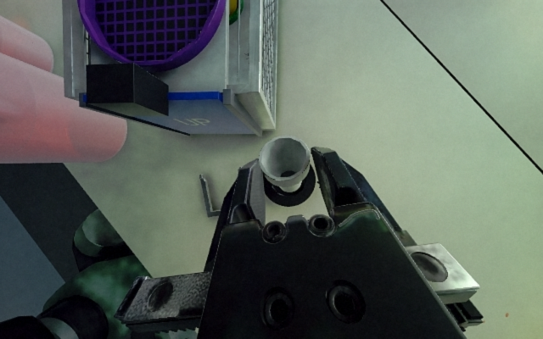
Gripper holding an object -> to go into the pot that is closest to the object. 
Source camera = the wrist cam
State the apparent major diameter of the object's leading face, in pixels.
24 px

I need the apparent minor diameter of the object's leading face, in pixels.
22 px

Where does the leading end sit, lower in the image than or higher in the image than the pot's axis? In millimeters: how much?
lower, 1 mm

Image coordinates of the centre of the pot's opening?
(287, 179)

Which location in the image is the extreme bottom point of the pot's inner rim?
(287, 196)

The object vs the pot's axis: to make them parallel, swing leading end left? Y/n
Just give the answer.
yes

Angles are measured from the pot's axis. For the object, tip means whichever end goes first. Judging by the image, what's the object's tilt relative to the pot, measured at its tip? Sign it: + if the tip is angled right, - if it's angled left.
5.2°

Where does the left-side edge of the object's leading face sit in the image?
(278, 181)

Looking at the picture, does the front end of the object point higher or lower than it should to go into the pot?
lower

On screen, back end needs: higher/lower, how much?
Lower, 26.6°

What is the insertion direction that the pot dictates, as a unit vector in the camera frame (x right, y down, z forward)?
[0.10, -0.03, 0.99]

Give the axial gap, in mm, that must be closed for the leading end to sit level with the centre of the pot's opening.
Unclear when looking along the axis: probably 2 to 18 mm. A side view would settle it.

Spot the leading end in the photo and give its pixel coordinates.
(289, 181)

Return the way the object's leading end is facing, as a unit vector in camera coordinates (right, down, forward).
[0.18, 0.42, 0.89]

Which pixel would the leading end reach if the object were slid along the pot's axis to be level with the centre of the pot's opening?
(289, 180)
